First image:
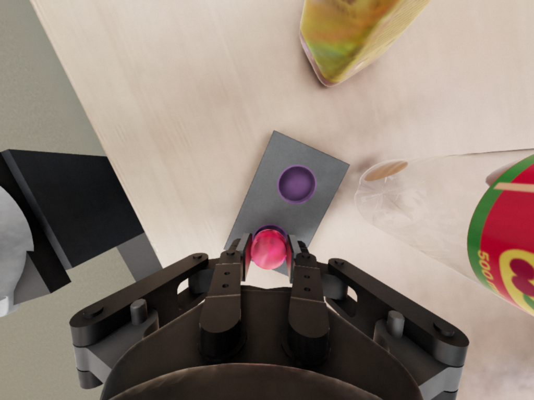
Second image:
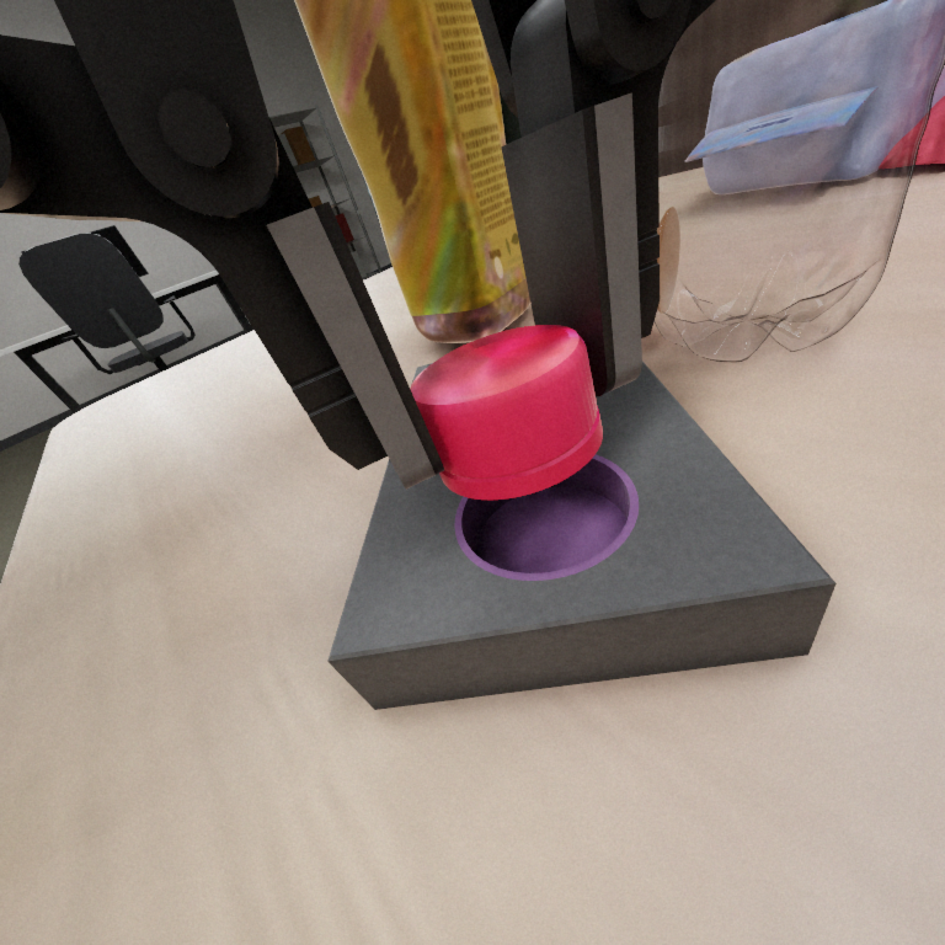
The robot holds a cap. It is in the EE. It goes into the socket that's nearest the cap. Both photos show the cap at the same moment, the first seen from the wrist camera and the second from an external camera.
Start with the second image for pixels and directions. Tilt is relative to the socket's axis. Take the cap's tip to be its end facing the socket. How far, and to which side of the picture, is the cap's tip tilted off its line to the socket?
2° to the right

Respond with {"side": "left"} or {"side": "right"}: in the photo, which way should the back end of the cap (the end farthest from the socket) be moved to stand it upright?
{"side": "right"}

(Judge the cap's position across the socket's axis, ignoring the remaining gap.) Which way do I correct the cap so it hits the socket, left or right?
right

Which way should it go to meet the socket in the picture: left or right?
Right

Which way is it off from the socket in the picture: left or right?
Left

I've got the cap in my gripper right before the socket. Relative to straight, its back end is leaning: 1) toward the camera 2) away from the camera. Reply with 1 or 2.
2

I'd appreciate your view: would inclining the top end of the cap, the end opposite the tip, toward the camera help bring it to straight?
Yes

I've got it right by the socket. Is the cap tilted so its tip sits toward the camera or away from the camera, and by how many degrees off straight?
Tip toward the camera, 3°

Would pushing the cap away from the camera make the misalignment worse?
Yes

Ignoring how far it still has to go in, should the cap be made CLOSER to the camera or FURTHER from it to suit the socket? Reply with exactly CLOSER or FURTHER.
CLOSER
